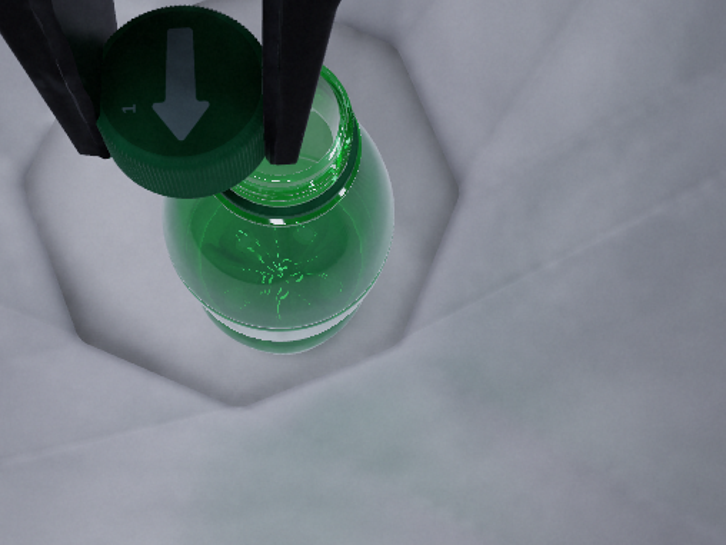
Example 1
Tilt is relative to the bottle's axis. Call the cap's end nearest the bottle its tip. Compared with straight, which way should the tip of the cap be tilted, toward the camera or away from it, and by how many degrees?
Away from the camera, 6°
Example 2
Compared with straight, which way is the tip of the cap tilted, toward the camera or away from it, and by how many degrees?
Toward the camera, 6°
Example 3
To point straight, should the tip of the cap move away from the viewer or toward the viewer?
away
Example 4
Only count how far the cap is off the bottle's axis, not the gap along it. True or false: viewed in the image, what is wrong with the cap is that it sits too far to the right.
False
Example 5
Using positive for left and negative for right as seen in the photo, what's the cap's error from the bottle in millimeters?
+16 mm
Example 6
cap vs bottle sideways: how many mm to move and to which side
16 mm, right
